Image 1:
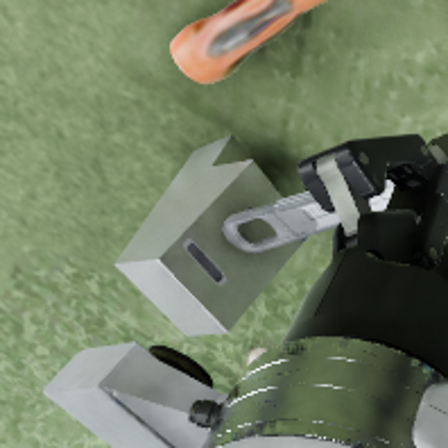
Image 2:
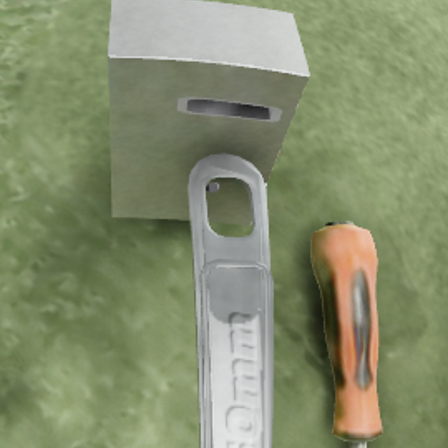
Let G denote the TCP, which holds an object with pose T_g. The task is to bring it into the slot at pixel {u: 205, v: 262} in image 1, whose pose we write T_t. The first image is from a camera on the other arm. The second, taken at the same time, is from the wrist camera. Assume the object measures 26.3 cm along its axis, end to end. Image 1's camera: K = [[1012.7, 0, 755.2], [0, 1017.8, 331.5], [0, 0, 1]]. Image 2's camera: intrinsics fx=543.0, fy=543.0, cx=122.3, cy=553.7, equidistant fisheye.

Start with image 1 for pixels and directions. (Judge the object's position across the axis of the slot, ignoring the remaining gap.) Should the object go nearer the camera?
Yes
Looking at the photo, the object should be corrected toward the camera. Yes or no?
Yes
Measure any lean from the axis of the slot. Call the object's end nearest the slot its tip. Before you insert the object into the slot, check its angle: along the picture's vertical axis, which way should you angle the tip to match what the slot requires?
Up
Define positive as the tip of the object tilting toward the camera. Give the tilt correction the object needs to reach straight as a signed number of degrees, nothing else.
-8
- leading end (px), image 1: (230, 238)
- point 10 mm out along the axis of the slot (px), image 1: (217, 261)
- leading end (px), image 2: (224, 155)
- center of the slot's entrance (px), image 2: (230, 109)
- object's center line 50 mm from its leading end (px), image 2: (232, 297)
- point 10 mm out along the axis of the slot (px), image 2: (232, 130)
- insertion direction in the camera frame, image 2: [0.02, -1.00, 0.00]
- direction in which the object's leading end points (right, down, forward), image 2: [-0.01, -0.98, -0.20]
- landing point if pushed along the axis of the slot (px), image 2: (223, 145)
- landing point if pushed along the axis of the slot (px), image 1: (224, 239)
